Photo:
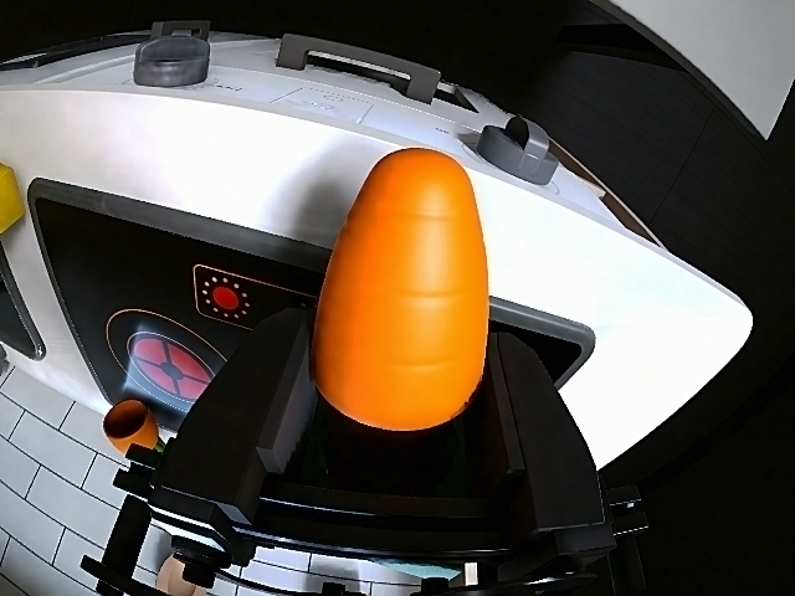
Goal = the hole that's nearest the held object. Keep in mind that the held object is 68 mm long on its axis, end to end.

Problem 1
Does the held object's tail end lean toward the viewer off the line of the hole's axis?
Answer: no
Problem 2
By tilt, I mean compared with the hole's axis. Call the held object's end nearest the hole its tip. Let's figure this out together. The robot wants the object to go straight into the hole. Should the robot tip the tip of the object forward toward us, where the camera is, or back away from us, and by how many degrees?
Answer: Back away from us, 7 degrees.
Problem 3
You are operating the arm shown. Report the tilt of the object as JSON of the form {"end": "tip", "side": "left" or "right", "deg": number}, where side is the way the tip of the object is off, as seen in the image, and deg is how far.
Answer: {"end": "tip", "side": "left", "deg": 4}
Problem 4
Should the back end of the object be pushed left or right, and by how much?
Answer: Left, 4°
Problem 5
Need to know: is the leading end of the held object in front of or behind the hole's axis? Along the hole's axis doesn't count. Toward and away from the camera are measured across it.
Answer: behind
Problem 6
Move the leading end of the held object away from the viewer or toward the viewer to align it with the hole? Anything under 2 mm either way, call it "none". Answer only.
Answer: toward
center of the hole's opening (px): x=387, y=438
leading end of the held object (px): x=388, y=423
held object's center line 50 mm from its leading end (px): x=412, y=246
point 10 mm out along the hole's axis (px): x=388, y=419
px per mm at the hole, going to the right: 3.8
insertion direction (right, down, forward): [-0.03, 0.77, 0.64]
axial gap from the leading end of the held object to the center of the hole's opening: 4 mm
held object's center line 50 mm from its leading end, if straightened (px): x=391, y=262
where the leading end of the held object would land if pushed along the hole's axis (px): x=388, y=430
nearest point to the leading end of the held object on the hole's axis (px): x=387, y=431
